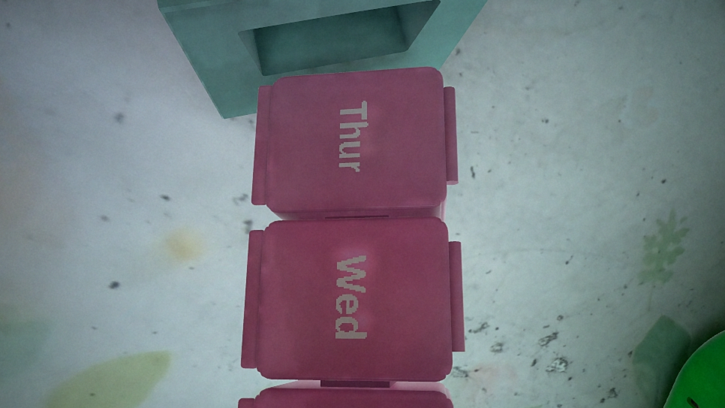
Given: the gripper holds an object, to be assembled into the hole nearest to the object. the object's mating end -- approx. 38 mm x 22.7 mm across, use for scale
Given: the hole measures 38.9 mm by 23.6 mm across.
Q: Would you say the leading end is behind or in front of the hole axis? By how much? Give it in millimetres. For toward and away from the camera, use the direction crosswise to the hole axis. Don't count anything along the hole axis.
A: 3 mm behind
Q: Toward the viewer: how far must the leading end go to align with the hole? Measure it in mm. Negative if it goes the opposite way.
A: 3
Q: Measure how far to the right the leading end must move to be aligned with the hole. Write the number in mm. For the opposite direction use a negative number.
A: -2
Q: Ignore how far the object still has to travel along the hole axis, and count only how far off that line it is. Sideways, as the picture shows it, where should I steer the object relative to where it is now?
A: Further left
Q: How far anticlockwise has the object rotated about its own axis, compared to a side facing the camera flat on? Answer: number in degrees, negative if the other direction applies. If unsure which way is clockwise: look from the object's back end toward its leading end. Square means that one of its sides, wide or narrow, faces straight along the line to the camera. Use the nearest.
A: 8
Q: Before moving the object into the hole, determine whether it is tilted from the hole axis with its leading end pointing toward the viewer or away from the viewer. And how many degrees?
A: 12 degrees away
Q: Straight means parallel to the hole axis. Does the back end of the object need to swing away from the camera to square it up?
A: Yes
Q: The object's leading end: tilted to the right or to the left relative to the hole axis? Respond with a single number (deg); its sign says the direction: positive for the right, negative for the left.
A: 12
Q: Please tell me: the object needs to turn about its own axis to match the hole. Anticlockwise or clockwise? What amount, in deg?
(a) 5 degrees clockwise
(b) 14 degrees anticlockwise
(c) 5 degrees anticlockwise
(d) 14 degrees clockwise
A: d
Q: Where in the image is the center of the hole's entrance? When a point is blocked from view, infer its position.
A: x=338, y=41
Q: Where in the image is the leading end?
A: x=362, y=97
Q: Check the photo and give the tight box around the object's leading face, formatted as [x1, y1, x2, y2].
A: [272, 62, 440, 124]
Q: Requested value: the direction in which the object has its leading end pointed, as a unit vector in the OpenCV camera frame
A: [0.01, -0.97, 0.25]
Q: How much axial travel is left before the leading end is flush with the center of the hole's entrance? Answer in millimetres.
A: 12 mm
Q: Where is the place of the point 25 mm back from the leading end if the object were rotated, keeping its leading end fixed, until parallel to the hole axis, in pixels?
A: x=389, y=212
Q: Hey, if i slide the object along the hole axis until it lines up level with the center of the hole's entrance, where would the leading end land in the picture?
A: x=351, y=45
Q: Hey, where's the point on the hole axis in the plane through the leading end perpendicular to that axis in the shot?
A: x=350, y=95
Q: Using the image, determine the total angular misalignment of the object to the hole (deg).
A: 17
